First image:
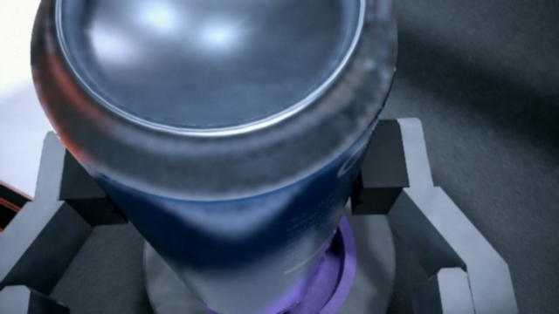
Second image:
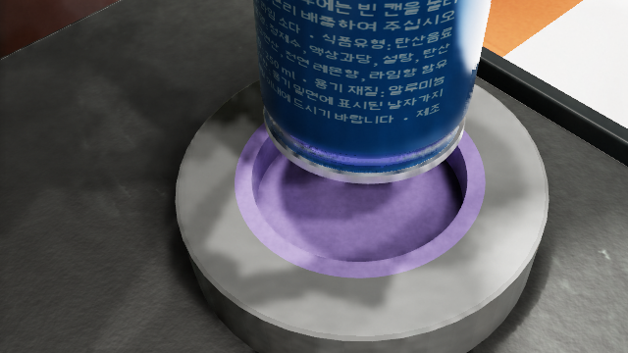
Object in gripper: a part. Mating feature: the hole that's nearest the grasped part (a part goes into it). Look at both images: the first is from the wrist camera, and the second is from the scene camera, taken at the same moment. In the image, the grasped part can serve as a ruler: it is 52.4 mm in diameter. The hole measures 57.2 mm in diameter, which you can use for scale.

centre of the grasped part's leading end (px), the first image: (251, 246)
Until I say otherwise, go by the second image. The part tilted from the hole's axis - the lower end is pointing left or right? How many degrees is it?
left, 3°
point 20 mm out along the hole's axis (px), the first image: (276, 238)
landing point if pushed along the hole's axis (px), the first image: (250, 254)
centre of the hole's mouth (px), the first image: (272, 251)
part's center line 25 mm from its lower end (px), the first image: (248, 227)
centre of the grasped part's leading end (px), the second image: (363, 113)
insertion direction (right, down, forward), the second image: [0.06, 0.65, 0.76]
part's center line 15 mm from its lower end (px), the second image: (366, 66)
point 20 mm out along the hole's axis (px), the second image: (357, 118)
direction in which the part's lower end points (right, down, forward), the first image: [-0.01, 0.40, 0.92]
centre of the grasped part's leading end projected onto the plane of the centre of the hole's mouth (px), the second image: (363, 148)
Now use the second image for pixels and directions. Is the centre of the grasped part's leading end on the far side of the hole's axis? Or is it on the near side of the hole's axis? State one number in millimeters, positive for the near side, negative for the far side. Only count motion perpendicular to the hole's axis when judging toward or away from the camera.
-8.6
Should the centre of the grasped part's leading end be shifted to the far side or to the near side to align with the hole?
near side
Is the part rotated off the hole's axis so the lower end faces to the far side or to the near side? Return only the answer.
near side
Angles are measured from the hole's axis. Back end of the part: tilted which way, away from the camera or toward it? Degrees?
Away from the camera, 4°
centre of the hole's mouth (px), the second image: (358, 171)
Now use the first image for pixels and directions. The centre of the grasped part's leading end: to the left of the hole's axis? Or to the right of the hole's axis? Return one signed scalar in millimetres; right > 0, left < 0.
-8.6
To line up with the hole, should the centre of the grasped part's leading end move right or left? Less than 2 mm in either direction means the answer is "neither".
right
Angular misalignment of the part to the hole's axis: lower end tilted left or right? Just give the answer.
right
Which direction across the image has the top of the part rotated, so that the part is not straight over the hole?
Left
